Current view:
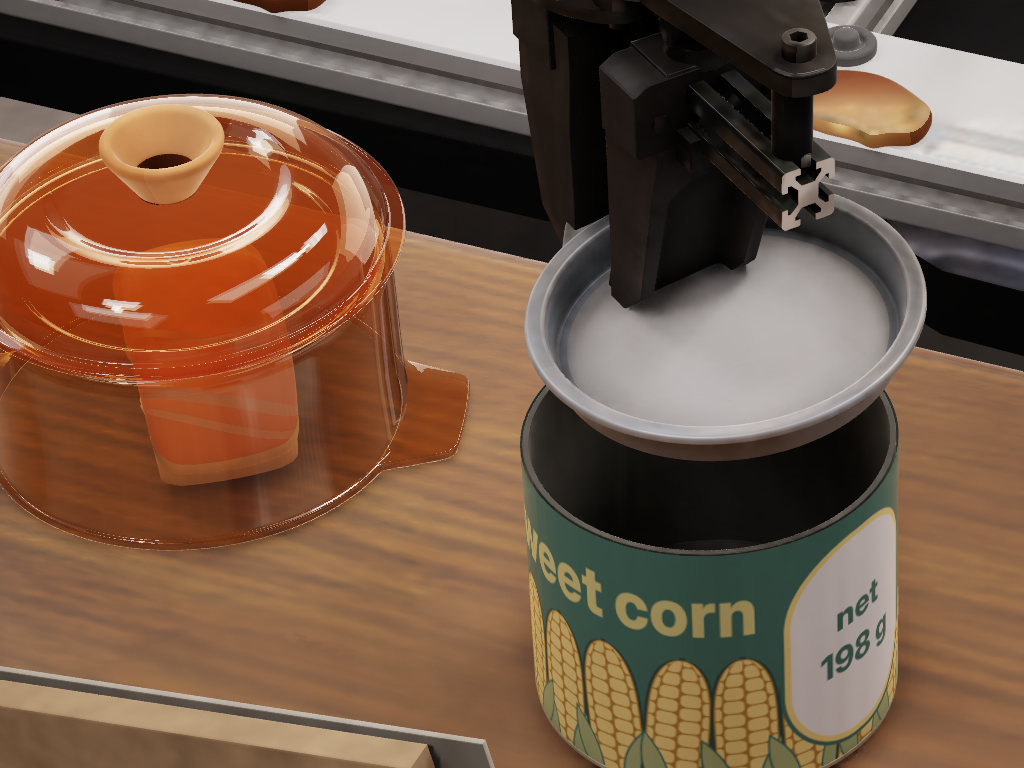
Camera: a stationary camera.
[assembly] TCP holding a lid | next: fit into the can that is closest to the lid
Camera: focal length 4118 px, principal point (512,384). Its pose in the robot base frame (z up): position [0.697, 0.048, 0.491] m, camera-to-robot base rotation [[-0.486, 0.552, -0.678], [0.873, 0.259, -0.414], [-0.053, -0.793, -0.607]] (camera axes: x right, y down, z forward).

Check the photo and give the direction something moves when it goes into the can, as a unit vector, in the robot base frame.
[0.00, 0.00, -1.00]

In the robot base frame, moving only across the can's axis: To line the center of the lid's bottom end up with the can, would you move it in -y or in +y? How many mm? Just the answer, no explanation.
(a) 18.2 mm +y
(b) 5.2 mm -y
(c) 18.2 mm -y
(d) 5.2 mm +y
b

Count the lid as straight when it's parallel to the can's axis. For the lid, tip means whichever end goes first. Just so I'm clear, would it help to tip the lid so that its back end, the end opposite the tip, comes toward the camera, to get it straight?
No

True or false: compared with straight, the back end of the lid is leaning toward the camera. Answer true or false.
true

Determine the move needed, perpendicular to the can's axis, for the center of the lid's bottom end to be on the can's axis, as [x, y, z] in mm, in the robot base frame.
[-1.9, -5.2, 0.0]

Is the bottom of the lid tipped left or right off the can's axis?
right

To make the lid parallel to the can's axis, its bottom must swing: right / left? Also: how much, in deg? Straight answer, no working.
left, 4 deg

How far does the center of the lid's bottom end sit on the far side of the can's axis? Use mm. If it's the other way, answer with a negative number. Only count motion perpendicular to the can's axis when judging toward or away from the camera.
-4.1

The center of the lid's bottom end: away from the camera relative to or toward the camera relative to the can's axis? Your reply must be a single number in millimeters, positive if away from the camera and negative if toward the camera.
-4.1

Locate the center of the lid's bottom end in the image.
(728,343)

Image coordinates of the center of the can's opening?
(709,435)

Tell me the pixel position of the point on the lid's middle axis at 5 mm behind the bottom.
(726,320)

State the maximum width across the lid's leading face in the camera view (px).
355 px

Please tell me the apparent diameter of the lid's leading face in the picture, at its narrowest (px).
227 px

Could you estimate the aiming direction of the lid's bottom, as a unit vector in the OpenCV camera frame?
[0.13, 0.76, 0.64]

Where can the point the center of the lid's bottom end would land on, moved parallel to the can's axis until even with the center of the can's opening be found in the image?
(731,449)
